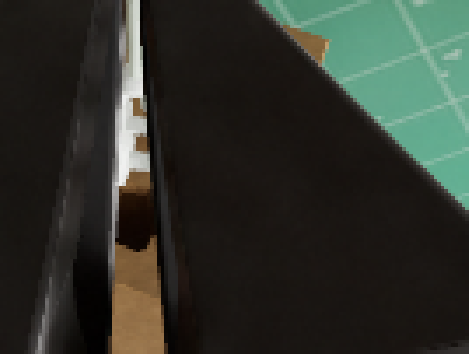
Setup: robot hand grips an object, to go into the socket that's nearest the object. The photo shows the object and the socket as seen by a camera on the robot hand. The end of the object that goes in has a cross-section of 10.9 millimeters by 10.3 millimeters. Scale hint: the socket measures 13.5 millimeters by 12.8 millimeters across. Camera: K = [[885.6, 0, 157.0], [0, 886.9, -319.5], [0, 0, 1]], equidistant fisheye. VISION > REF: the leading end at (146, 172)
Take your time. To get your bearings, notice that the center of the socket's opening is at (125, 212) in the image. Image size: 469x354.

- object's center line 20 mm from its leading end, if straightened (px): (166, 106)
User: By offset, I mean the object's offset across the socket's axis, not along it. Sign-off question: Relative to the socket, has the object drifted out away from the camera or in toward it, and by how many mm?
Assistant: Out away from the camera, 6 mm
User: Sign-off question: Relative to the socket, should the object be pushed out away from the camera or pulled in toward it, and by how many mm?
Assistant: In toward the camera, 6 mm
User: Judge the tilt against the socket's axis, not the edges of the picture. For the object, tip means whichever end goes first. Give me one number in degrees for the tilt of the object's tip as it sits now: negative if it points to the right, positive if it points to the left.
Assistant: -11°
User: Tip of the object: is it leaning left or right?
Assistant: Right.
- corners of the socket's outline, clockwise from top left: (106, 171), (172, 197), (144, 254), (75, 225)
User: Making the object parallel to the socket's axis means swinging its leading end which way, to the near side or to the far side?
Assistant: near side
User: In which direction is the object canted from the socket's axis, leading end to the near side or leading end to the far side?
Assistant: far side
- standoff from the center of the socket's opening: 5 mm
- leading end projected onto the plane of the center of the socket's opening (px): (142, 187)
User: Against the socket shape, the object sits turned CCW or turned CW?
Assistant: CCW
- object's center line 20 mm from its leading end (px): (139, 118)
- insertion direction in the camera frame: [-0.17, 0.89, 0.41]
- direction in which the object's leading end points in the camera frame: [0.05, 0.85, 0.53]
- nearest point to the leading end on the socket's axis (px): (129, 197)
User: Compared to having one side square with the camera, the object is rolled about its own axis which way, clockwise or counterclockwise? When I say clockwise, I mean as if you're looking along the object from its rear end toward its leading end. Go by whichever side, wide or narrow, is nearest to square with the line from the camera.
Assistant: clockwise
